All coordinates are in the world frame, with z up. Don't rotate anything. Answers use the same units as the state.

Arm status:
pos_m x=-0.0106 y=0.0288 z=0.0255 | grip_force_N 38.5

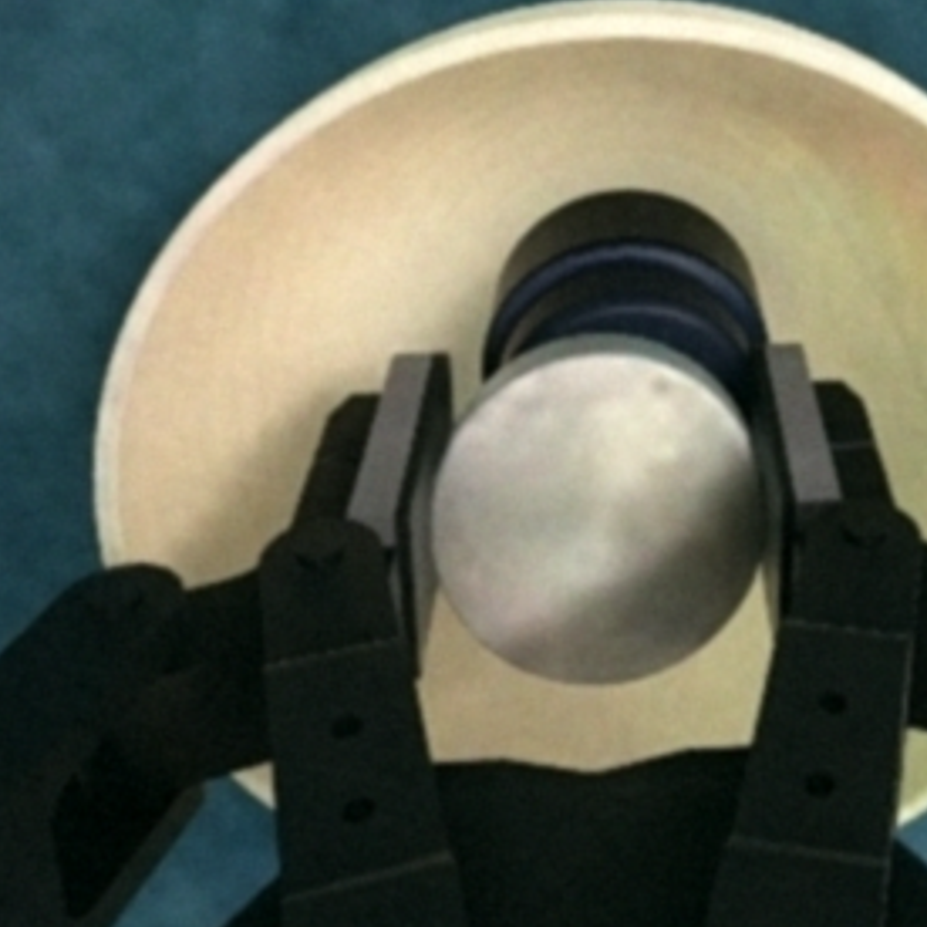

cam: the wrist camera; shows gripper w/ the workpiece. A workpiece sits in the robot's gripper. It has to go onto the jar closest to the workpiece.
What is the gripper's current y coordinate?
0.0288
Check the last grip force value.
38.5 N
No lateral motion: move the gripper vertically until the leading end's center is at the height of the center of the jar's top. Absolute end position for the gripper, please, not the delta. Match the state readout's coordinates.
x=-0.0106 y=0.0288 z=0.0180
